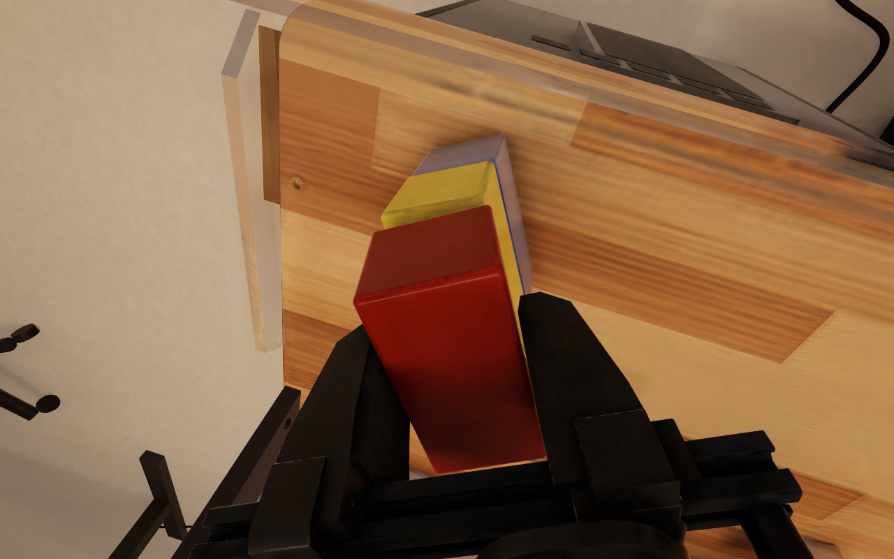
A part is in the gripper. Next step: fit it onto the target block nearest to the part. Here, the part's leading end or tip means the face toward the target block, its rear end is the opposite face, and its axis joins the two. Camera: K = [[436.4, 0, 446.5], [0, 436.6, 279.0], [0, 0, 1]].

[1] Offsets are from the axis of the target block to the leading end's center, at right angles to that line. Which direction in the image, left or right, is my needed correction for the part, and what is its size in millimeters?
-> Left, 1 mm
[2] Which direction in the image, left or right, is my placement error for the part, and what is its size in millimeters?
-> Right, 1 mm
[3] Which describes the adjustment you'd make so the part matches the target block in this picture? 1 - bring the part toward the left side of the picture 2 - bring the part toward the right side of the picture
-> 1
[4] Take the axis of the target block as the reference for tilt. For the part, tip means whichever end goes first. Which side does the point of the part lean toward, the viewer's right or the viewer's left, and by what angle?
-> The viewer's left, 11°
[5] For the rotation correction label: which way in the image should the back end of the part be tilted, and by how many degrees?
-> Left, 11°
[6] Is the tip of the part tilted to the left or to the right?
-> The tip is tilted to the left.
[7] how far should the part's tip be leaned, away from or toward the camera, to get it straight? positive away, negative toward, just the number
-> -3°
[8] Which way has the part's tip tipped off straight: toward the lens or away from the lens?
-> Away from the lens, by 3°.
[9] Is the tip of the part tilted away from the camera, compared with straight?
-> Yes
